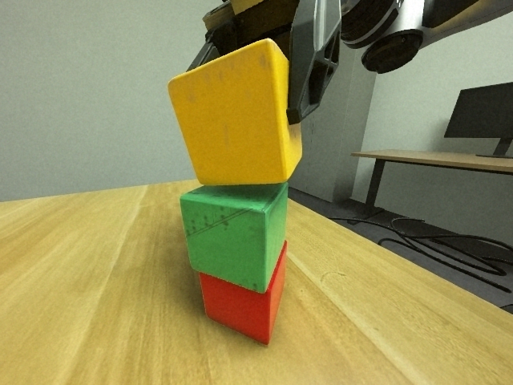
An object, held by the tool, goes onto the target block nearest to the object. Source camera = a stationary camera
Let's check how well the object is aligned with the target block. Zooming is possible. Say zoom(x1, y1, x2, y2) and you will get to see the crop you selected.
zoom(120, 30, 330, 240)
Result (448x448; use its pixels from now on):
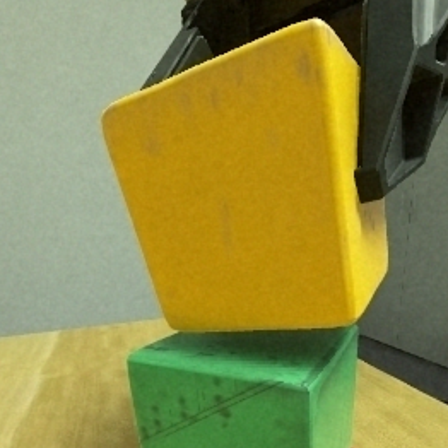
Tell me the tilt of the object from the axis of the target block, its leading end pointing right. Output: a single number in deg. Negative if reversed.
+9.8
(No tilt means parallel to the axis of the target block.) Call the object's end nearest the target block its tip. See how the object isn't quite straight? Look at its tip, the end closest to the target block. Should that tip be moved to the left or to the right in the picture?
Left
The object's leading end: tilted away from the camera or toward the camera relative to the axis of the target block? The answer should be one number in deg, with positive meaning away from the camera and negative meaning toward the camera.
+2.3
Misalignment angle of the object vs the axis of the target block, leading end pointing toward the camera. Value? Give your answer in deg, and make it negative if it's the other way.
-2.3
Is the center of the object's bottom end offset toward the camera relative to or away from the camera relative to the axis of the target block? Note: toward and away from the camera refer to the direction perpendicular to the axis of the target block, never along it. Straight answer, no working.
Away
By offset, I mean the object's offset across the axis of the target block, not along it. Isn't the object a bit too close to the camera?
No
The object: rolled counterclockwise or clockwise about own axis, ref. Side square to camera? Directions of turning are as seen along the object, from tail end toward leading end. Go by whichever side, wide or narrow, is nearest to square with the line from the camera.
Clockwise
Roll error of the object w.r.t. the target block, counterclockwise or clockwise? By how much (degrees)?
Clockwise, 0.9°
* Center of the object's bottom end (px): (289, 300)
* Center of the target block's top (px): (256, 335)
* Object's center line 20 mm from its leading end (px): (273, 208)
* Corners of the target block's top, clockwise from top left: (119, 354), (226, 309), (360, 321), (312, 385)
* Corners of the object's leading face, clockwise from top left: (165, 335), (254, 284), (390, 271), (357, 330)
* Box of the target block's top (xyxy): [119, 309, 360, 385]
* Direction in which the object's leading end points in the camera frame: [0.18, 0.91, 0.38]
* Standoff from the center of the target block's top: 7.5 mm
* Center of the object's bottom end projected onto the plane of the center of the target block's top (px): (290, 330)
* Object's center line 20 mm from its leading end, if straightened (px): (289, 207)
